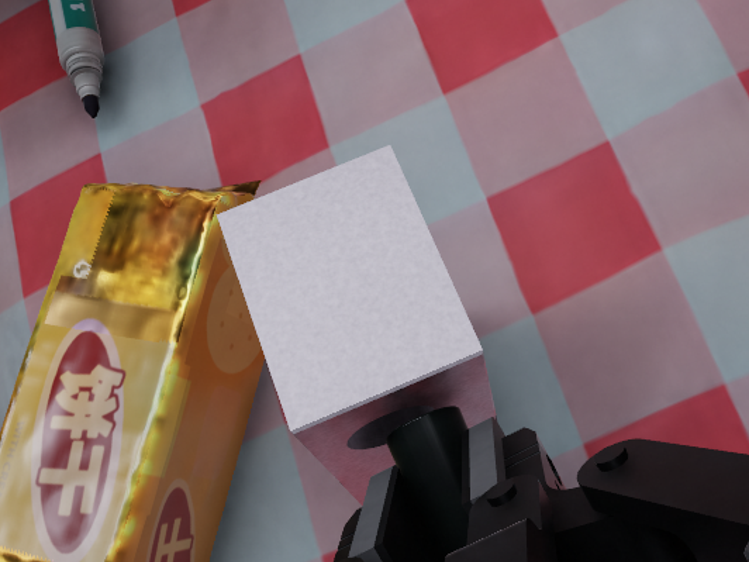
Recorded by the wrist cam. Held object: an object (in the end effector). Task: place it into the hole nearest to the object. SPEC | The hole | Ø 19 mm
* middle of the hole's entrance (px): (391, 428)
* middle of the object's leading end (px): (422, 423)
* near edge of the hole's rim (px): (385, 414)
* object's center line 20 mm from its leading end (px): (462, 517)
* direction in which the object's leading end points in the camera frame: [-0.40, -0.85, 0.35]
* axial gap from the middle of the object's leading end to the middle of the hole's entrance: 2.6 mm
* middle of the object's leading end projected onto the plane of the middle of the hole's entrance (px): (417, 412)
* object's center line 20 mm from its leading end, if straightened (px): (460, 517)

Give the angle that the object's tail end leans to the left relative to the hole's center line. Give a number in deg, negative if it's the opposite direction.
-1

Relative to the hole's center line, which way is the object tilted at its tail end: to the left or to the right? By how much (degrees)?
right, 1°

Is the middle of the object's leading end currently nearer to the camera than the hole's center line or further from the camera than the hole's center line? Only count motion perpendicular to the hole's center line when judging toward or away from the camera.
nearer

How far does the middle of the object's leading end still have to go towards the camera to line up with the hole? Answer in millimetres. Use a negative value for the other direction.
-3.2

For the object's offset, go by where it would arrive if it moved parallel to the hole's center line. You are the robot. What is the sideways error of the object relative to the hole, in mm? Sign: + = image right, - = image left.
+6.1 mm

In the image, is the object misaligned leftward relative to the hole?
No

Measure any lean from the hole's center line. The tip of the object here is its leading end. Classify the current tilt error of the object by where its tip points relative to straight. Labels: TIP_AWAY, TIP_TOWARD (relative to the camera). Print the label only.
TIP_TOWARD

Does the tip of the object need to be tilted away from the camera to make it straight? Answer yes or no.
yes
